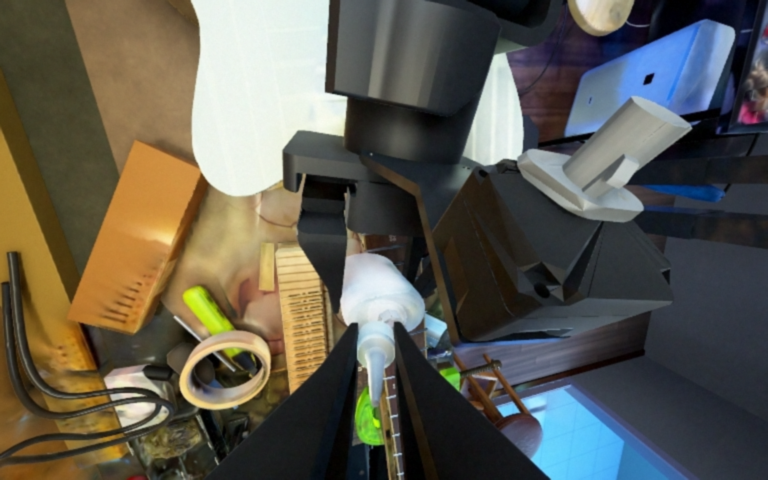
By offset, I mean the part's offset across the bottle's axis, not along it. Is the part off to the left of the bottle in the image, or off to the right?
It's off to the left.
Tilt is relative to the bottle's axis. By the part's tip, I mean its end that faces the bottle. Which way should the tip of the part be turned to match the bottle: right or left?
Left
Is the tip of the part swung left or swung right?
It's swung right.
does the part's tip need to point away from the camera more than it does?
no
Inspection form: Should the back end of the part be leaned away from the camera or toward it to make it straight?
The back end should be leaned 7° away from the camera.
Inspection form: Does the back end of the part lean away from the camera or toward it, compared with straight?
The back end leans 7° toward the camera.
